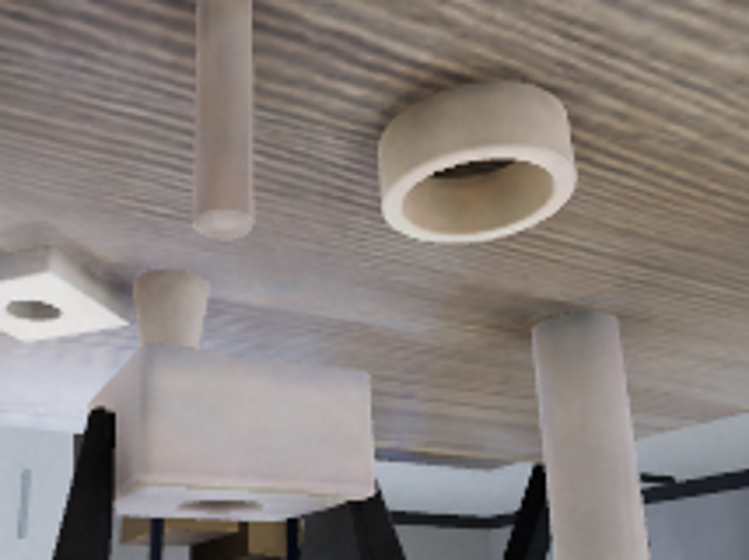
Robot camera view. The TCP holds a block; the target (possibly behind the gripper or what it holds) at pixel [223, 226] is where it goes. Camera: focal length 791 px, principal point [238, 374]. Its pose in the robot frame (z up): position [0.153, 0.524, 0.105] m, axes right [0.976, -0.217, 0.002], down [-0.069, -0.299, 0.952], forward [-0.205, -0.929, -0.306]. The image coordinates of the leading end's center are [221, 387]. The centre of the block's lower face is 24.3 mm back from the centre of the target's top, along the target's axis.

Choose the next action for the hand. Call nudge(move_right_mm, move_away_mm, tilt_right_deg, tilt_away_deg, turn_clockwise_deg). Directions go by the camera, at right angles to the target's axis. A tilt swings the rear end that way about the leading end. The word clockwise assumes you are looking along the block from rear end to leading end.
nudge(0.1, 0.4, 0, -1, 0)
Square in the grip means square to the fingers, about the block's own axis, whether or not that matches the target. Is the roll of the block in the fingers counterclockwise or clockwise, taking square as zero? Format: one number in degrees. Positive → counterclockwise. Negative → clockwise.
-10
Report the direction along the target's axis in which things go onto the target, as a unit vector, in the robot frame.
[0.00, 0.00, -1.00]
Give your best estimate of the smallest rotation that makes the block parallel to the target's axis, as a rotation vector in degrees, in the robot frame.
[-1, 0, 0]
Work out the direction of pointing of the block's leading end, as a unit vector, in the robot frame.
[0.00, 0.02, -1.00]
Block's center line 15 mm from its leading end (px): [222, 500]
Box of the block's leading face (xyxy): [86, 341, 376, 420]
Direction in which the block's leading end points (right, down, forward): [-0.01, -0.96, 0.29]
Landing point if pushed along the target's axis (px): [222, 225]
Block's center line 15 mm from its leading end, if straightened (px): [221, 500]
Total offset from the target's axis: 0.4 mm
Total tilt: 1 degree
